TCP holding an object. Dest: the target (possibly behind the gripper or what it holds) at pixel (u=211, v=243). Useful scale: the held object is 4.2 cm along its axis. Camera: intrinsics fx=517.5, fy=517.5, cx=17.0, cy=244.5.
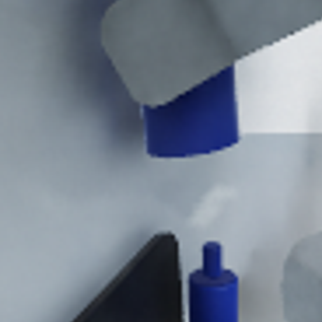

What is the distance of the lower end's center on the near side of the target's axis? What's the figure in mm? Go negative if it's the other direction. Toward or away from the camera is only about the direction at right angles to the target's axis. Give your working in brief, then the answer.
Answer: Lower end at [191, 143], target at [211, 243]
Gap along the axis ≈ 23.0 mm
Pushed straight on, it lands at [196, 242]
Its miss has a component of 1.7 px to the far side
Scale that way ≈ 1.88 px/mm
Offset = 1.7 / 1.88 = 0.9 mm
So: -0.9
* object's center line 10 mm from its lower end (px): [187, 96]
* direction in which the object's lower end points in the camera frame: [0.21, 0.90, 0.37]
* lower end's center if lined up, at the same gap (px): [207, 143]
